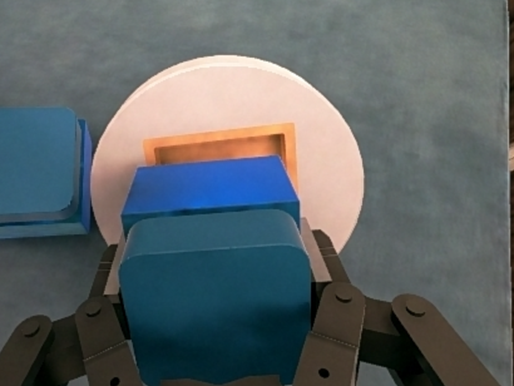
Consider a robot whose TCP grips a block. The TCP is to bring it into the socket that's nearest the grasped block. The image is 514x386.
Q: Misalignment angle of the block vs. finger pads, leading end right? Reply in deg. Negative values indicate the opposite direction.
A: 0

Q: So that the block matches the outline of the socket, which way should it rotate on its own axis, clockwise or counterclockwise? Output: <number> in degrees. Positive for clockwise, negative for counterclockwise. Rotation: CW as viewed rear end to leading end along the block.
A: -1

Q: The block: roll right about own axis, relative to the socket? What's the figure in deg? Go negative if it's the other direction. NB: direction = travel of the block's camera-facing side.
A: 1

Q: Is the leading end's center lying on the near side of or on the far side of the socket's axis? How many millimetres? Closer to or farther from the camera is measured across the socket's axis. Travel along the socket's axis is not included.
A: 0 mm

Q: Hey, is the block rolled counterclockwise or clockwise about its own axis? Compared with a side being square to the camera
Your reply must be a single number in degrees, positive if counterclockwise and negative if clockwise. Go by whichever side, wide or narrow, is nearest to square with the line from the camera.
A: 3

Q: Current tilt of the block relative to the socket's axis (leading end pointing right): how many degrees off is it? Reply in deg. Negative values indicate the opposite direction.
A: 0
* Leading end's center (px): (213, 222)
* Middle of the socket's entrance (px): (225, 198)
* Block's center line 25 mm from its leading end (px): (215, 258)
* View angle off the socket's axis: 30°
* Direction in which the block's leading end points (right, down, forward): [0.03, -0.35, 0.94]
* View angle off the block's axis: 34°
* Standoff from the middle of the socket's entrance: 21 mm
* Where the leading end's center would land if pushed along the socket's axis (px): (212, 199)
